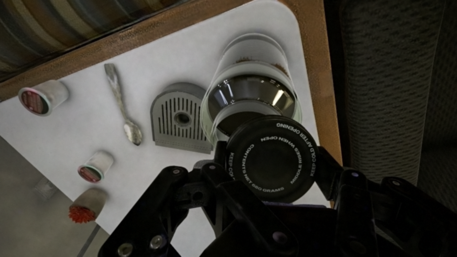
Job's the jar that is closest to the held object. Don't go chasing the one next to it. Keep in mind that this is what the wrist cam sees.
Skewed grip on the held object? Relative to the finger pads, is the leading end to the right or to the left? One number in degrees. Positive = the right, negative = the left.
0.1

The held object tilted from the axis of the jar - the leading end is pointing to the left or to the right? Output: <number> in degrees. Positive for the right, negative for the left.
-7.3

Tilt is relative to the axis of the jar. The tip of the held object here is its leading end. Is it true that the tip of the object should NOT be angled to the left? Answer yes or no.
yes

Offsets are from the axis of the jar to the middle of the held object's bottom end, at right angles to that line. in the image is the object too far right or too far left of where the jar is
too far right

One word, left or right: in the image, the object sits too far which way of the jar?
right

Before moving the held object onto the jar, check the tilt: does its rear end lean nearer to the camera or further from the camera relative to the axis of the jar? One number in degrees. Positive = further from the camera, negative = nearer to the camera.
-20.9

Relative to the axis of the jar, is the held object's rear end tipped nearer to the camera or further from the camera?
Nearer

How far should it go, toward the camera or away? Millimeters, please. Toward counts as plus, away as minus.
+5.2 mm

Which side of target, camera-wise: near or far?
Far.

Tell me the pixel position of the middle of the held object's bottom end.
[269, 160]

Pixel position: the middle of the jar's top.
[248, 142]

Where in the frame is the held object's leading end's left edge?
[223, 161]

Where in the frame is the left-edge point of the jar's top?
[210, 142]

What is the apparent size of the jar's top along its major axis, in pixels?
78

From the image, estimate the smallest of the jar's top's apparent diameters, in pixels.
61

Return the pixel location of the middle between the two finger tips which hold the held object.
[267, 150]

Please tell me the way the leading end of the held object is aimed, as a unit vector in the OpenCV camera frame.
[0.00, -0.23, 0.97]

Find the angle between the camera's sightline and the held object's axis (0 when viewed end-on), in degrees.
23.5

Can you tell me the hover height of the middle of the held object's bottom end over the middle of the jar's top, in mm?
13.8

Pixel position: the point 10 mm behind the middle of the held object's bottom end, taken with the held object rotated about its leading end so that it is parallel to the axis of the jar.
[270, 170]

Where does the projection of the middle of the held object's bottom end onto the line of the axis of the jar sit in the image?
[247, 154]

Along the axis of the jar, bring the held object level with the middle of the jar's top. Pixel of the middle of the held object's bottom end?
[268, 148]
